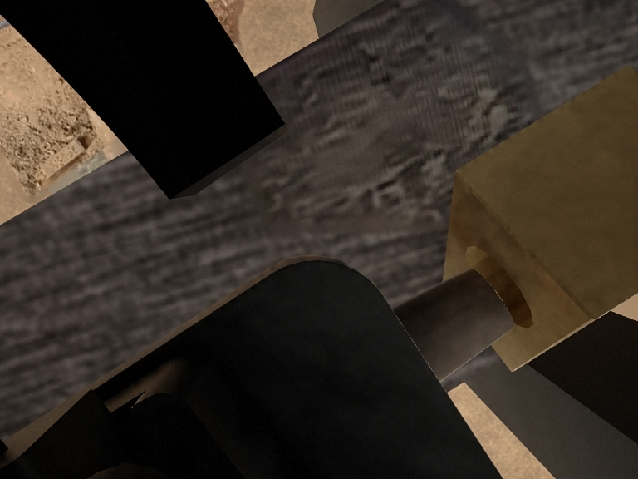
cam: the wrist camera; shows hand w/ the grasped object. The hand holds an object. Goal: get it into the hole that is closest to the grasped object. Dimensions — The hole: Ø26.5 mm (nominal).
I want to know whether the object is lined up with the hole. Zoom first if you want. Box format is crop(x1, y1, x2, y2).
crop(350, 220, 600, 470)
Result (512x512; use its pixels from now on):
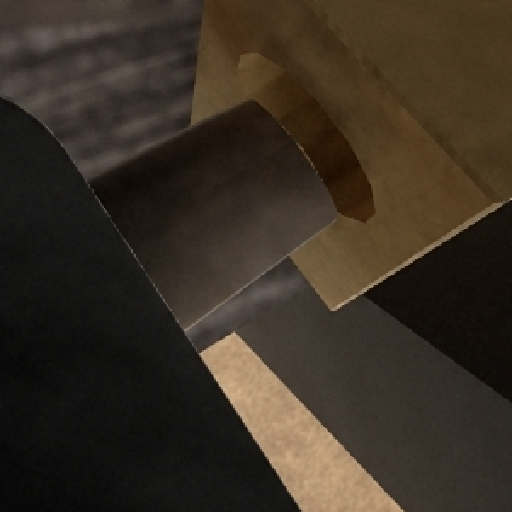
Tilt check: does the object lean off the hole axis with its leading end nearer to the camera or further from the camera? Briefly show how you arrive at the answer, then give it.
Leading end at (303, 149)
20 mm back along its center line: (166, 233)
If it were straight, that would be at (168, 233)
The difference has a component of 2.2 px further from the camera
At about 1.0 px/mm, that's 2.2 / 1.0 = 2.2 mm
Its rear end leans asin(2.2 / 20) = 6° that way, so its leading end points nearer to the camera
=> Nearer
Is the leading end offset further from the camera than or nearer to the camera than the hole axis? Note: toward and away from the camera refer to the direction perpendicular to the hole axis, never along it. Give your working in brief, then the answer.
Leading end at (303, 149), hole at (300, 135)
Gap along the axis ≈ 3.1 mm
Pushed straight in, it lands at (324, 136)
Its miss has a component of 18.8 px nearer to the camera
Scale that way ≈ 2.53 px/mm
Offset = 18.8 / 2.53 = 7.4 mm
=> Nearer
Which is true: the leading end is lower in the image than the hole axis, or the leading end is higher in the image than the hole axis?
Lower
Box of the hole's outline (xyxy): [237, 53, 375, 222]
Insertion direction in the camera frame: [0.85, -0.52, 0.02]
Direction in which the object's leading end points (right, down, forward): [0.83, -0.55, -0.09]
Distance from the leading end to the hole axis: 7.6 mm
